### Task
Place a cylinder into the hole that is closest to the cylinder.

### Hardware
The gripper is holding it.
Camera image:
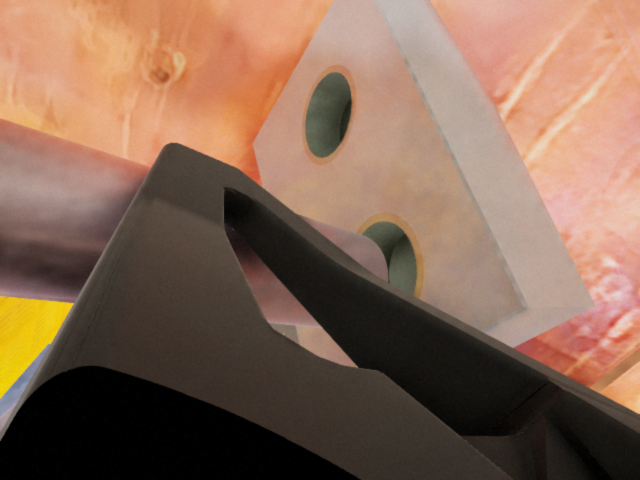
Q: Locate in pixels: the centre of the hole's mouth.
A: [380, 272]
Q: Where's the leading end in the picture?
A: [348, 281]
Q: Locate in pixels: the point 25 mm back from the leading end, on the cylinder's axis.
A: [267, 264]
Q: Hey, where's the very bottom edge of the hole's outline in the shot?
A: [380, 324]
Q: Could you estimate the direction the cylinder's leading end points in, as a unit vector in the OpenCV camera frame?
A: [0.68, 0.19, 0.70]
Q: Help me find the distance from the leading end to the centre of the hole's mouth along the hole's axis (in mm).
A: 11.6
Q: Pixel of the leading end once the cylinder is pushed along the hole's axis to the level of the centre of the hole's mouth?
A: [386, 282]
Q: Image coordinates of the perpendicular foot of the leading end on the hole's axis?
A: [342, 271]
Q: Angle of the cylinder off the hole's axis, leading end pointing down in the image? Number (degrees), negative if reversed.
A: 7
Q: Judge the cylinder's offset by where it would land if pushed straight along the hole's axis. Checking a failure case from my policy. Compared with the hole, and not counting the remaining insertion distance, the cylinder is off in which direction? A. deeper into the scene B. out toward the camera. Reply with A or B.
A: B
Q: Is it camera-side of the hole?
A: Yes.
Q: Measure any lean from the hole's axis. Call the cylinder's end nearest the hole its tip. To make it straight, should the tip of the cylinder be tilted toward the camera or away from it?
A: The tip should be tilted 14° toward the camera.
